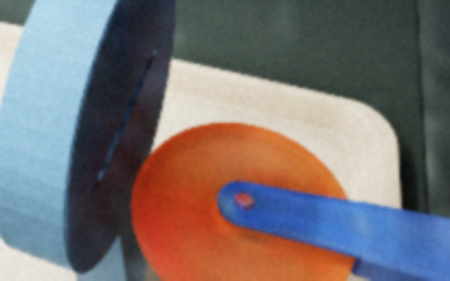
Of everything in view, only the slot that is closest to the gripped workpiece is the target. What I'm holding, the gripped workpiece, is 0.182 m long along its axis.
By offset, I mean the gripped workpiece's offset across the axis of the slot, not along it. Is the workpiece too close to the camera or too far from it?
Too far
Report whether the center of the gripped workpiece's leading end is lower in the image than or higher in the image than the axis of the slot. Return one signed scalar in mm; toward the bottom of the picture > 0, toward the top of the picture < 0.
16.1
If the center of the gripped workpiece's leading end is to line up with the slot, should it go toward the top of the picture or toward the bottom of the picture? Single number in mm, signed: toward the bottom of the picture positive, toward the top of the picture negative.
-16.1
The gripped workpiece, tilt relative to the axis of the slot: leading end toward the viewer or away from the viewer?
Toward
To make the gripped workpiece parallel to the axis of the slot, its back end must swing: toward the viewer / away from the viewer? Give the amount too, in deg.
Toward, 3°
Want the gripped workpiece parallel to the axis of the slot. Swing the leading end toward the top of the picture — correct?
No
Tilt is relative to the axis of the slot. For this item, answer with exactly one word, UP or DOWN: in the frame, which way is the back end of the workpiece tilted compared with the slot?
DOWN
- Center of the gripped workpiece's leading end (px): (137, 175)
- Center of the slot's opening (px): (128, 111)
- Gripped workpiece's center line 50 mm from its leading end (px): (316, 242)
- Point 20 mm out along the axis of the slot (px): (201, 132)
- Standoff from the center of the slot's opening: 2.1 mm
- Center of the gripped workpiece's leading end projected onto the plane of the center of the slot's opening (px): (130, 173)
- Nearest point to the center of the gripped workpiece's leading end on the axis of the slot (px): (135, 113)
